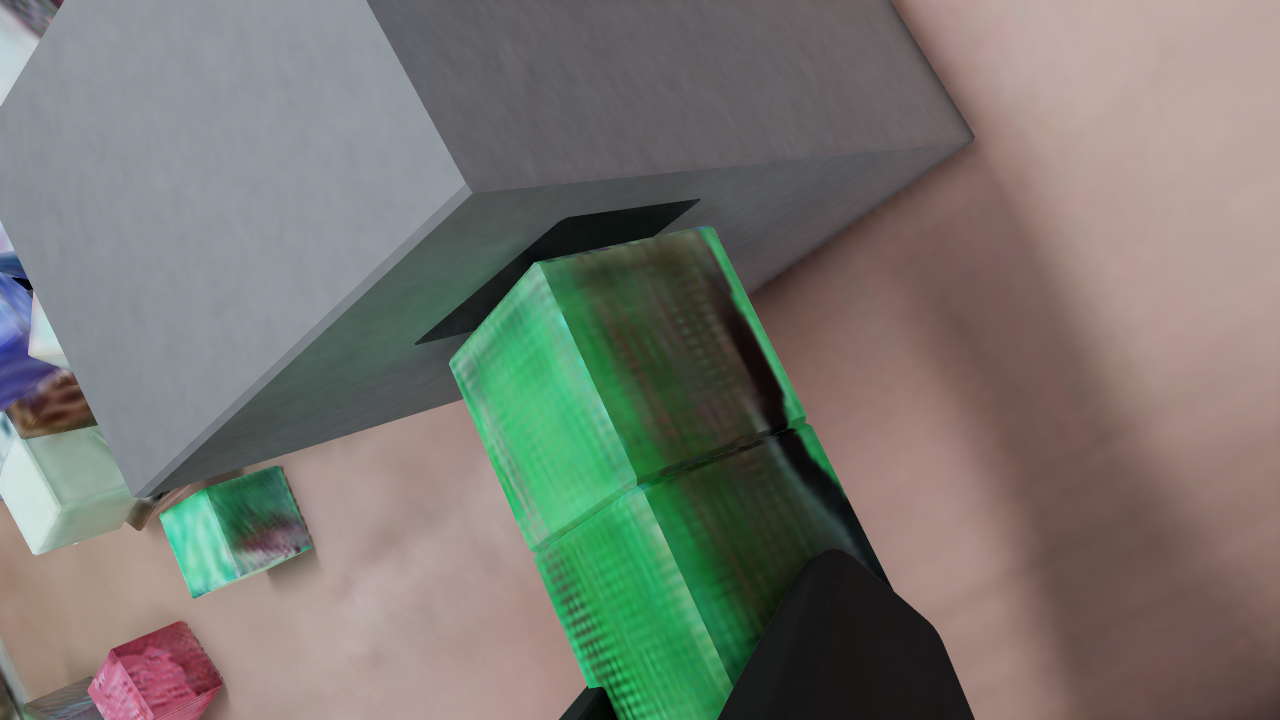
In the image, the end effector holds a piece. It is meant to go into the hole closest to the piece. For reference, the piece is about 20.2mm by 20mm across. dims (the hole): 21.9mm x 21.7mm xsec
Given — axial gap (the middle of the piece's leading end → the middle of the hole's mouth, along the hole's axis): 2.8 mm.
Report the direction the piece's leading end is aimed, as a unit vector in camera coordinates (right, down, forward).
[-0.42, -0.89, 0.20]

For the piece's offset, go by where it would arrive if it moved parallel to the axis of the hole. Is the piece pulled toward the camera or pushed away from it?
pulled

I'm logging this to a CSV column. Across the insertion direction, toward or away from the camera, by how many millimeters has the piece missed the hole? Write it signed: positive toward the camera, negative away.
0.9

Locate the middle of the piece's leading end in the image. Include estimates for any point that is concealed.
(577, 292)

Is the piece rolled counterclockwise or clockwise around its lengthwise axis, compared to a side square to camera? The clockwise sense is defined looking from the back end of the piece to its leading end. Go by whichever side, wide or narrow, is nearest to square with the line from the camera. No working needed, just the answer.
Clockwise

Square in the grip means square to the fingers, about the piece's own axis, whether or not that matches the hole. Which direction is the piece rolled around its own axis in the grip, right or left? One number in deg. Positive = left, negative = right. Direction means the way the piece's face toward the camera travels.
+18

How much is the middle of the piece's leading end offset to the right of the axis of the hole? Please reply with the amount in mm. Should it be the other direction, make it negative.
+0.4

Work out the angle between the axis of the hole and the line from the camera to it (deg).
76

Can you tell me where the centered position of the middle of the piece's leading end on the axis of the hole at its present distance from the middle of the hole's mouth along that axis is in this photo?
(574, 296)

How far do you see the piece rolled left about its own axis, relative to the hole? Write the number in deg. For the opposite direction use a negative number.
+17

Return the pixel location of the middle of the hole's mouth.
(560, 270)

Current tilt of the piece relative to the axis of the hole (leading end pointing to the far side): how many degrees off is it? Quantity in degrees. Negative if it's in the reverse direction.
+4

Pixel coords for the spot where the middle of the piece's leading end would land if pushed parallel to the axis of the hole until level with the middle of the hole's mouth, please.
(562, 266)

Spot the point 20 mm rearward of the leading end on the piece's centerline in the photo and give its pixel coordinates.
(668, 489)
